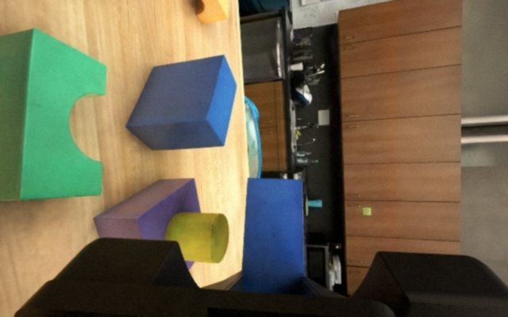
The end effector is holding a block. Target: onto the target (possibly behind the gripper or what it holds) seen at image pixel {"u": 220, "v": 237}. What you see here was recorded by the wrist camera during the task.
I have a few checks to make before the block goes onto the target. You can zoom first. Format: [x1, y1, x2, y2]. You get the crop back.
[160, 140, 330, 310]
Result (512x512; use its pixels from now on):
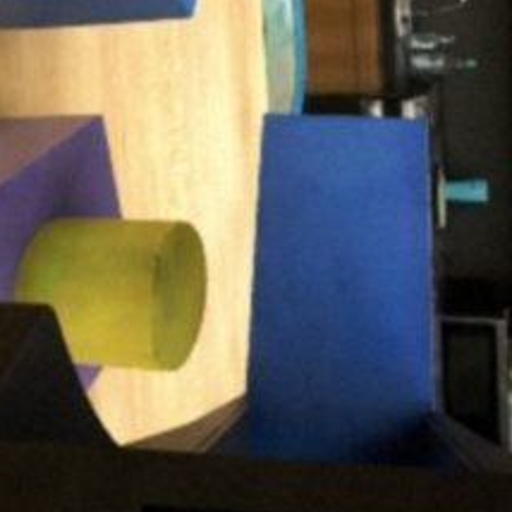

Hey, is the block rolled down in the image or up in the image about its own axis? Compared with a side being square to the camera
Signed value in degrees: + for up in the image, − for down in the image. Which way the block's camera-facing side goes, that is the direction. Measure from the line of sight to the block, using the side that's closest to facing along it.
2
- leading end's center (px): (266, 297)
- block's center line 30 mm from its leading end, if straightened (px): (385, 304)
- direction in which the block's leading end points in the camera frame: [-1.00, -0.02, 0.08]

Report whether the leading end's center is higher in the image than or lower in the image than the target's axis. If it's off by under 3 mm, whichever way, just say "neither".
neither
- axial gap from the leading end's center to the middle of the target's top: 25.3 mm
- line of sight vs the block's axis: 85°

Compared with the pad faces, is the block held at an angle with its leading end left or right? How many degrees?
left, 90°
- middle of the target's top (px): (181, 294)

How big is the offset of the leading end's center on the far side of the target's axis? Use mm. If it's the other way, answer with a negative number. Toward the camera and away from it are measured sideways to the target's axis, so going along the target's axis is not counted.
-4.5
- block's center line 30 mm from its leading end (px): (386, 303)

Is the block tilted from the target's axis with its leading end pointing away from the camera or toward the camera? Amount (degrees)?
toward, 12°

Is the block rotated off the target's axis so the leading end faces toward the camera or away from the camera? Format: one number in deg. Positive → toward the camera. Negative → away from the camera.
12
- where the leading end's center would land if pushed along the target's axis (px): (174, 292)
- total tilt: 12°
